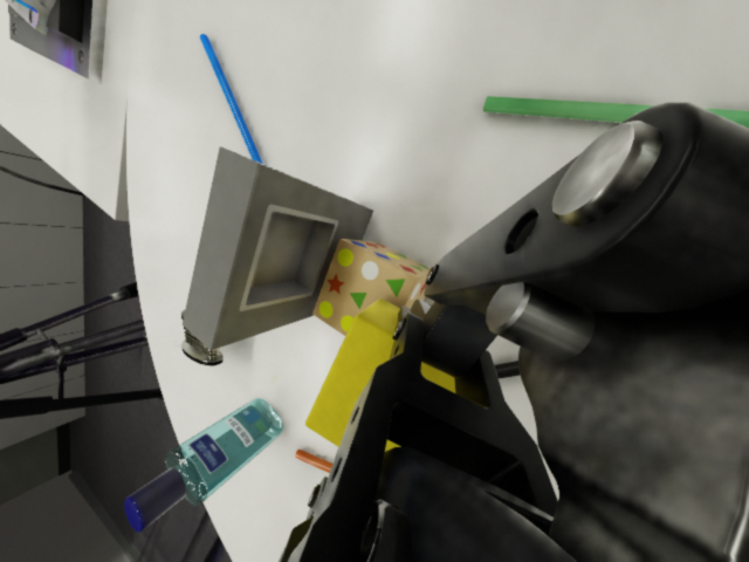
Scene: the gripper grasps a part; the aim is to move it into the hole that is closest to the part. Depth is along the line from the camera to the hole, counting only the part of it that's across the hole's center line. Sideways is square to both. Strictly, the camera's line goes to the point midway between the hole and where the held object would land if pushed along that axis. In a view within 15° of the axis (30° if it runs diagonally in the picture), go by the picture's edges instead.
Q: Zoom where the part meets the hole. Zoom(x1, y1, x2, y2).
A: zoom(100, 110, 490, 500)
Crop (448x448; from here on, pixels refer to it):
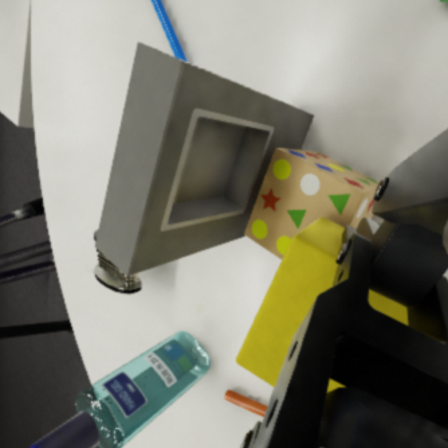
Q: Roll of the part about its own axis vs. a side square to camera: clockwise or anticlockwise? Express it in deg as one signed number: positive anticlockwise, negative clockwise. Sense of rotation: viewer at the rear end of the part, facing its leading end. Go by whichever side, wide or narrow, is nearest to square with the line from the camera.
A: 24.7
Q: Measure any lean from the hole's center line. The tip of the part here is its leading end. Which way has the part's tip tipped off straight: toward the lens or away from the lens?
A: Toward the lens, by 9.8°.
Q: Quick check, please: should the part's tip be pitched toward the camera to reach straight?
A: No
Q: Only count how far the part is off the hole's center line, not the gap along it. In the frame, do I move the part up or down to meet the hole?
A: up
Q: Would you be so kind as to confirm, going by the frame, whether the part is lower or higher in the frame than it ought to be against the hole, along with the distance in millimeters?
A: Lower, 23.9 mm
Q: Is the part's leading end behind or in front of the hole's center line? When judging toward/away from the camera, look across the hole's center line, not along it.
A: in front
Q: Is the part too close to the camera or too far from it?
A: Too close
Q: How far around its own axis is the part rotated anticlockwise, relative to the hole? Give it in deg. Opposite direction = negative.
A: -7.7
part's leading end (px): [285, 275]
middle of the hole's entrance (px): [224, 172]
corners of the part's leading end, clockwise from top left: [292, 234], [321, 215], [280, 301], [232, 363]
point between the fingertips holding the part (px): [339, 294]
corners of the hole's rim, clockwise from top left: [198, 115], [270, 131], [242, 209], [167, 225]
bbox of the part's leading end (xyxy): [232, 215, 321, 363]
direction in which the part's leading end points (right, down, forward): [-0.88, -0.44, 0.16]
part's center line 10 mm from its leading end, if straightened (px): [304, 289]
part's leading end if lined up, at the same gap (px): [317, 227]
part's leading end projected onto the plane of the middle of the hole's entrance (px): [192, 211]
